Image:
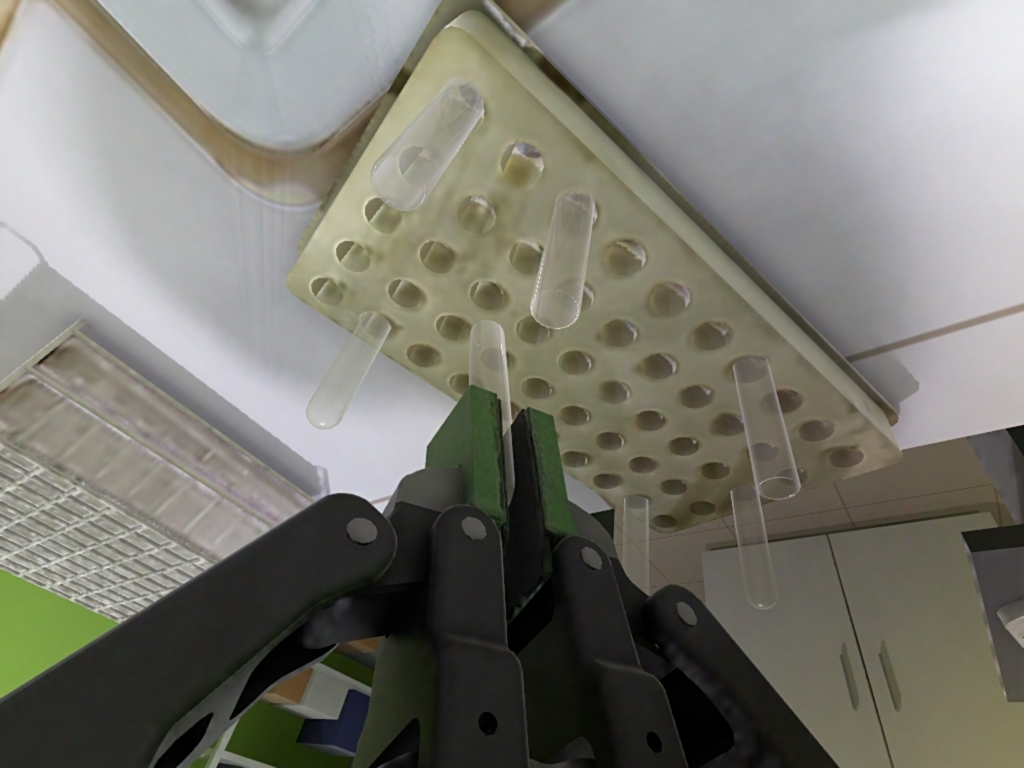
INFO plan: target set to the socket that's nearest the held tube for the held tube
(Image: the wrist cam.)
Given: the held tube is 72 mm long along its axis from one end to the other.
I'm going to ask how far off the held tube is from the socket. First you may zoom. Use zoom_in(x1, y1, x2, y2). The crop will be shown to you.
zoom_in(370, 210, 580, 420)
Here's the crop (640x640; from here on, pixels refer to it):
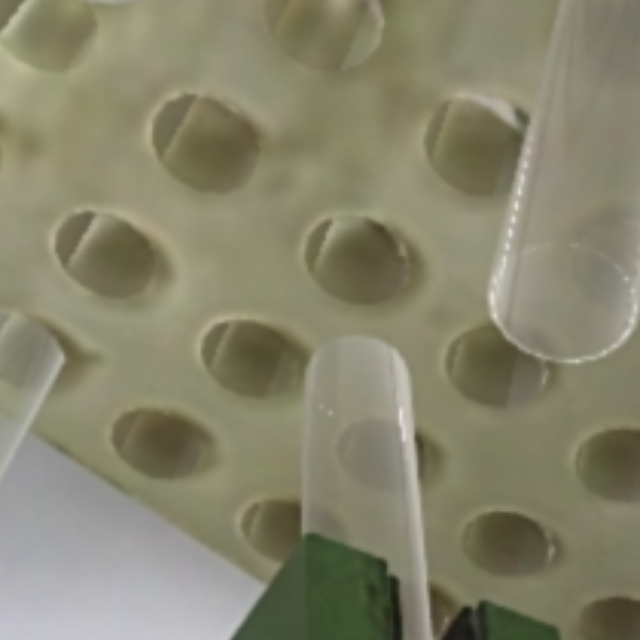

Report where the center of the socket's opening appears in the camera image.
[356, 261]

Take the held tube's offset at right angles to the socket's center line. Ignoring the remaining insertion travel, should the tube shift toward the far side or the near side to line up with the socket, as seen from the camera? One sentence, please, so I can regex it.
It should shift toward the near side.

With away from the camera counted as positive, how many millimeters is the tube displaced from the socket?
3 mm

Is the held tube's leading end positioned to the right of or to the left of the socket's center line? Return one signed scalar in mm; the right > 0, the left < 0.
+4

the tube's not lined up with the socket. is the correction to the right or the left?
to the left

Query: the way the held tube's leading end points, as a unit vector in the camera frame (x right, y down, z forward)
[-0.06, -0.60, 0.80]

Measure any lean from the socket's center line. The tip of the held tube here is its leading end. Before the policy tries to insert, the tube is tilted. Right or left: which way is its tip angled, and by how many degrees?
Left, 10 degrees

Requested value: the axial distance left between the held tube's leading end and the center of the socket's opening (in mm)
16

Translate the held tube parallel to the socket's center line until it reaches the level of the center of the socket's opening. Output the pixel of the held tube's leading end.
[385, 293]

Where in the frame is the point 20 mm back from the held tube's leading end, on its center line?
[360, 486]

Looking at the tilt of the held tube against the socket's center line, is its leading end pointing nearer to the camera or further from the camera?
Further

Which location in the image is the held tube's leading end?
[356, 379]
